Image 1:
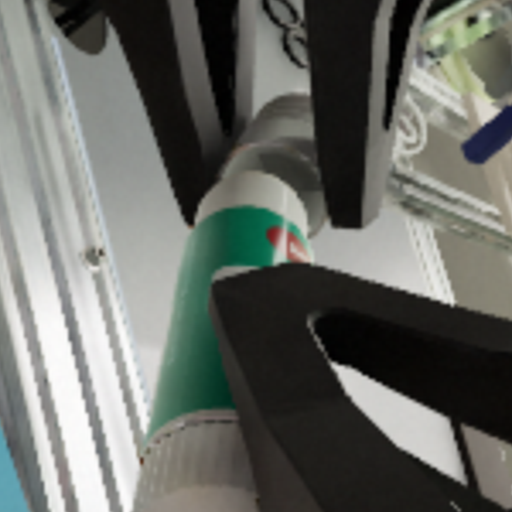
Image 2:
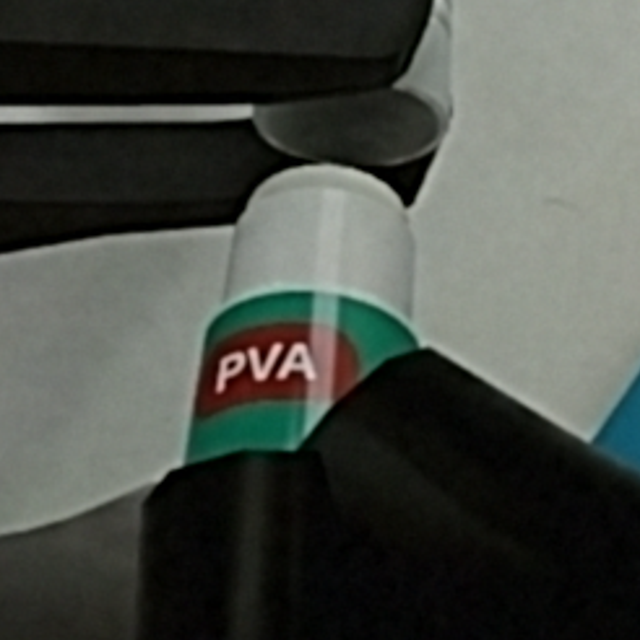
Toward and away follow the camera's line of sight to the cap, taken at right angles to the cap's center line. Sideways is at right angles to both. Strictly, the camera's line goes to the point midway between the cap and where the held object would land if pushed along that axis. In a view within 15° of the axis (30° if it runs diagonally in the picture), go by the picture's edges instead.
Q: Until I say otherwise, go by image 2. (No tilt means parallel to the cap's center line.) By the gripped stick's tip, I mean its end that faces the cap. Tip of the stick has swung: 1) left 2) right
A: 2
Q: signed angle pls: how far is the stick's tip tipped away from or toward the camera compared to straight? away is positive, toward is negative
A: +14°
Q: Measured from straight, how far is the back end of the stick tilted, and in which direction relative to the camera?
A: 14°, toward the camera
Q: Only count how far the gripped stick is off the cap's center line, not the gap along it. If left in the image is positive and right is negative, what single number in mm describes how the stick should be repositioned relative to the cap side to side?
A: -1.7 mm
